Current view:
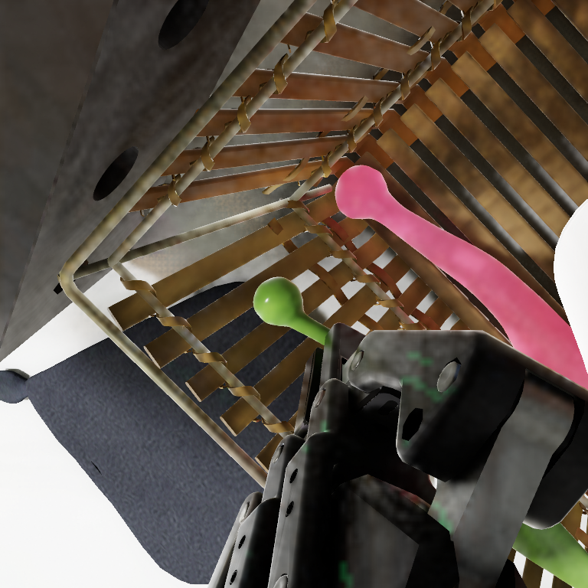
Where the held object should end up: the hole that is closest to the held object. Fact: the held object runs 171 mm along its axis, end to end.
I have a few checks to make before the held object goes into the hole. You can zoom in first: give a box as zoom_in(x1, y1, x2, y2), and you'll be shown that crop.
zoom_in(60, 0, 410, 350)
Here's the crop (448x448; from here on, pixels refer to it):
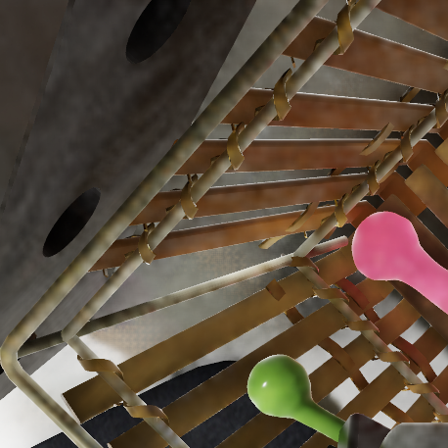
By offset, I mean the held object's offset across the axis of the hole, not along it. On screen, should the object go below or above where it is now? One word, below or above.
below
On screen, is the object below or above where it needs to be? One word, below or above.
above
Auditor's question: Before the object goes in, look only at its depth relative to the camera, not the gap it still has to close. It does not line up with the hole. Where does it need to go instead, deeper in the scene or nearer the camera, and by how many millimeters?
Nearer the camera, 4.6 mm
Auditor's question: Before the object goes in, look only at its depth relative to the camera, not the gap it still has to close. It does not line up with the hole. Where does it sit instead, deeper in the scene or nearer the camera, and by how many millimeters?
Deeper in the scene, 4.6 mm
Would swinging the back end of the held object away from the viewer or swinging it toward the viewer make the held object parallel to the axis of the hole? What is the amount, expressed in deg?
3° toward
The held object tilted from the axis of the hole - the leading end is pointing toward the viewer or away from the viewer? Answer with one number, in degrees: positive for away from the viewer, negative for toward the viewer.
-3
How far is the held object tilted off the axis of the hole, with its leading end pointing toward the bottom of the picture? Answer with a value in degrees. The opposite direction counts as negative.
-2
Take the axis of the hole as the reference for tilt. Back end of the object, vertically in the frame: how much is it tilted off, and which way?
2°, down
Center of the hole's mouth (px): [72, 222]
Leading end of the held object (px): [255, 365]
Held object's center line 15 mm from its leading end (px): [301, 406]
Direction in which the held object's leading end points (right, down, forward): [-0.73, -0.67, -0.09]
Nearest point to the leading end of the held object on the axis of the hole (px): [247, 374]
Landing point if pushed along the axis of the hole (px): [84, 217]
